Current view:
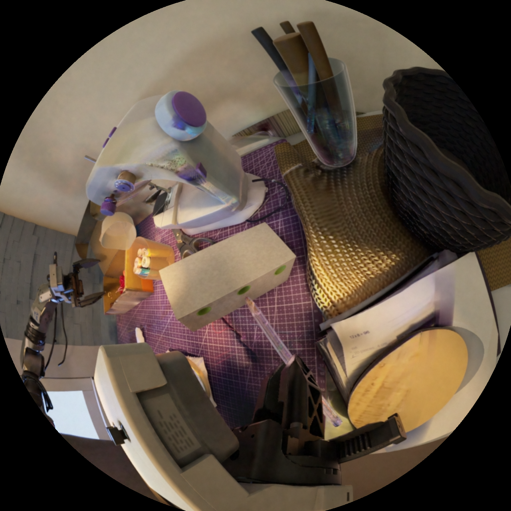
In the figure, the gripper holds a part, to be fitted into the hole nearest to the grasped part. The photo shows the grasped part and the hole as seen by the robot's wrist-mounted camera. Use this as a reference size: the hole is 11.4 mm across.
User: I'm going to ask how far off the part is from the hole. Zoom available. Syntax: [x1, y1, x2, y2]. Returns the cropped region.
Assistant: [200, 240, 300, 340]
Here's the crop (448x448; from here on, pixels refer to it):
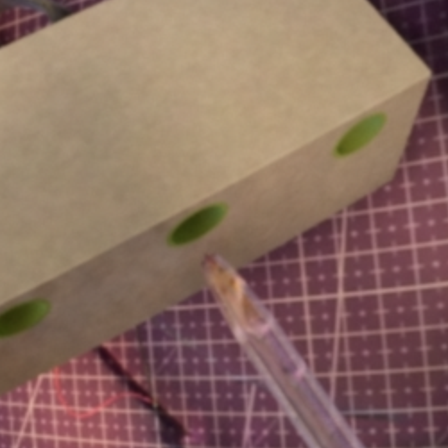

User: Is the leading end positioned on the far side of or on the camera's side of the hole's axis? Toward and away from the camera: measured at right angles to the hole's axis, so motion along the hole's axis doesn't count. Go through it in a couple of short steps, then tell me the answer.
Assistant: Leading end at [206, 254], hole at [197, 225]
Gap along the axis ≈ 2.3 mm
Pushed straight in, it lands at [200, 245]
Its miss has a component of 18.3 px away from the camera
Scale that way ≈ 1.86 px/mm
Offset = 18.3 / 1.86 = 9.8 mm
Final answer: far side
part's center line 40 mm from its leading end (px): [319, 422]
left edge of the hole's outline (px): [172, 241]
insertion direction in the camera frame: [-0.53, -0.70, 0.48]
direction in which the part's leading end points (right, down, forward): [-0.53, -0.70, 0.47]
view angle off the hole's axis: 68°
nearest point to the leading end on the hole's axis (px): [203, 234]
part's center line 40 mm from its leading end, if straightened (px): [319, 422]
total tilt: 0°
